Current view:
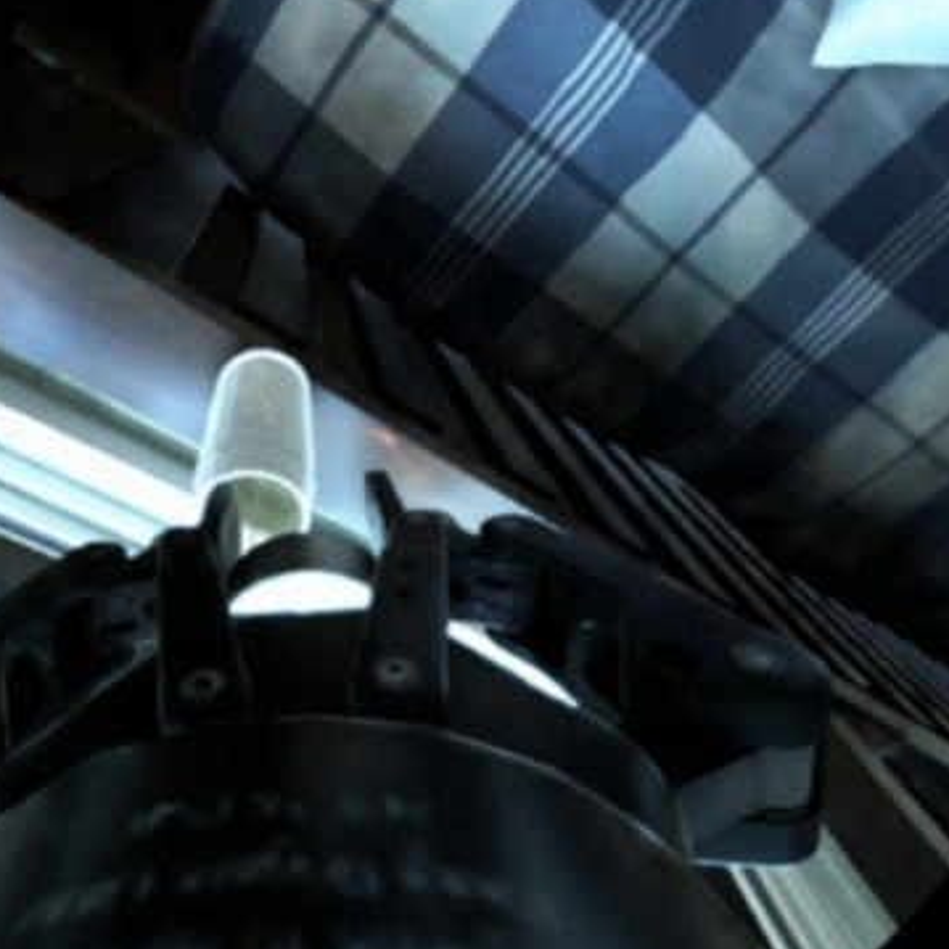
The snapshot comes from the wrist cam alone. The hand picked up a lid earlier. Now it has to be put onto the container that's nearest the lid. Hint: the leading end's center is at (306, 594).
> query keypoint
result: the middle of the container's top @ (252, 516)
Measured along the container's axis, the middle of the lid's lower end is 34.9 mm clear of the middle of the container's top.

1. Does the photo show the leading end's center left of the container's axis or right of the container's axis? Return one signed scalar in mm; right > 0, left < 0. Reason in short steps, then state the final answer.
Leading end at (306, 594), container at (252, 516)
Gap along the axis ≈ 34.9 mm
Pushed straight on, it lands at (303, 505)
Its miss has a component of 51.3 px right
Scale that way ≈ 3.07 px/mm
Offset = 51.3 / 3.07 = 16.7 mm
=> +16.7
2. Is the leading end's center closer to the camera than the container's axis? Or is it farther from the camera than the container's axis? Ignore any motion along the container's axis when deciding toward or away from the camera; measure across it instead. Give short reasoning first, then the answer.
Leading end at (306, 594), container at (252, 516)
Gap along the axis ≈ 34.9 mm
Pushed straight on, it lands at (303, 505)
Its miss has a component of 12.3 px closer to the camera
Scale that way ≈ 2.34 px/mm
Offset = 12.3 / 2.34 = 5.3 mm
=> closer
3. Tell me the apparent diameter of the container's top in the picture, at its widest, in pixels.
117
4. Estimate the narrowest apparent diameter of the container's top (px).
87
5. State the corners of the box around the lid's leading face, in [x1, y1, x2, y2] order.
[224, 530, 389, 650]
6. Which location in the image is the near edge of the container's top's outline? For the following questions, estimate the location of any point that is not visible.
(251, 469)
